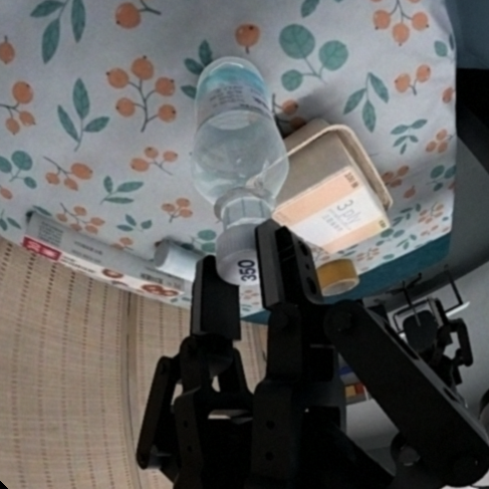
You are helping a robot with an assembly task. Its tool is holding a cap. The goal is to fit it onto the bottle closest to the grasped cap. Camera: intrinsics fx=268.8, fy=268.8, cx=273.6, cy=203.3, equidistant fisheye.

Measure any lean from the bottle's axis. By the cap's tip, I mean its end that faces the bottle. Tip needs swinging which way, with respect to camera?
Toward the camera.
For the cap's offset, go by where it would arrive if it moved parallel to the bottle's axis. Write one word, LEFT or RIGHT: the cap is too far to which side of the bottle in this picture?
LEFT
